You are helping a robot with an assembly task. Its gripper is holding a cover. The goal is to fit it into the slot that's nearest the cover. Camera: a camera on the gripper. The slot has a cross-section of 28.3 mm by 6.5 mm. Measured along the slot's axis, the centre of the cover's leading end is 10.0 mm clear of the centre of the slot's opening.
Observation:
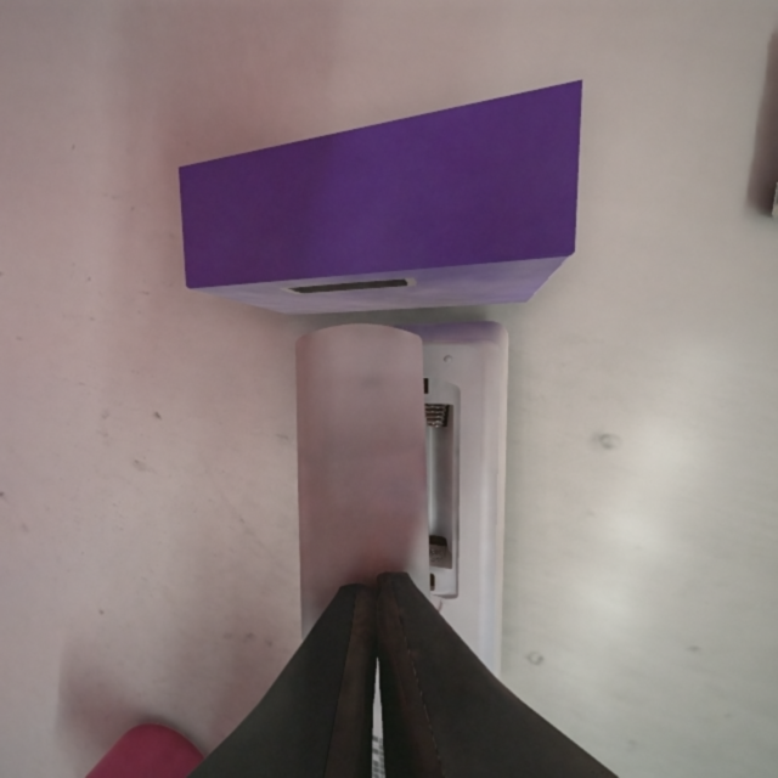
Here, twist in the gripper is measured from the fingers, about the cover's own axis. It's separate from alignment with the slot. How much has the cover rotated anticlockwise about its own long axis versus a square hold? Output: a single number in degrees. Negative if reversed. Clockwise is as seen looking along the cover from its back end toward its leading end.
0

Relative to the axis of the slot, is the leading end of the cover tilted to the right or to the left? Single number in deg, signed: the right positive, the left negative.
-1

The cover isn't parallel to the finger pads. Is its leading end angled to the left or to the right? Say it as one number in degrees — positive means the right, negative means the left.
-1

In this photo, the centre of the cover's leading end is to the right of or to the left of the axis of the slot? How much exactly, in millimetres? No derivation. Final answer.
2.4 mm right

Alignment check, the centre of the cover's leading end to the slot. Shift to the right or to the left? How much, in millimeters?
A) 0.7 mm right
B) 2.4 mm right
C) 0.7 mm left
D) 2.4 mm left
D

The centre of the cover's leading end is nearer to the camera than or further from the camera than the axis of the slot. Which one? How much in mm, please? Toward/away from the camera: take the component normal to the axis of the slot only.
10.6 mm nearer

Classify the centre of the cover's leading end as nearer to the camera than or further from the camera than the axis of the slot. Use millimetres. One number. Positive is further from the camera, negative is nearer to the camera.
-10.6

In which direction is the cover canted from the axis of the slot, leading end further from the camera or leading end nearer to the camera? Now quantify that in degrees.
6° further

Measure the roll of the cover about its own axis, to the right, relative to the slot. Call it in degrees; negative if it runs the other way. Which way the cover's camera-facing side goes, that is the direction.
+19

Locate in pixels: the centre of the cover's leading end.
[359, 324]

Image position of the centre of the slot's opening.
[347, 286]

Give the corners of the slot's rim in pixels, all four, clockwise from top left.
[285, 287], [404, 278], [410, 285], [300, 293]

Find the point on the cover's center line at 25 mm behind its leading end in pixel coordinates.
[362, 449]

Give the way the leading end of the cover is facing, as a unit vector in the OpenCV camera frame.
[-0.03, -1.00, 0.02]

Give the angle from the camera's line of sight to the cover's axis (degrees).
77

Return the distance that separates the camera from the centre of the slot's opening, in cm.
7.6 cm

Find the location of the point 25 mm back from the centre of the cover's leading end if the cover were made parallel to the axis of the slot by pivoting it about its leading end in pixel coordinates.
[361, 446]

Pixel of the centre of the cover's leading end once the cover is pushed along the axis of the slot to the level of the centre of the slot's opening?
[358, 274]
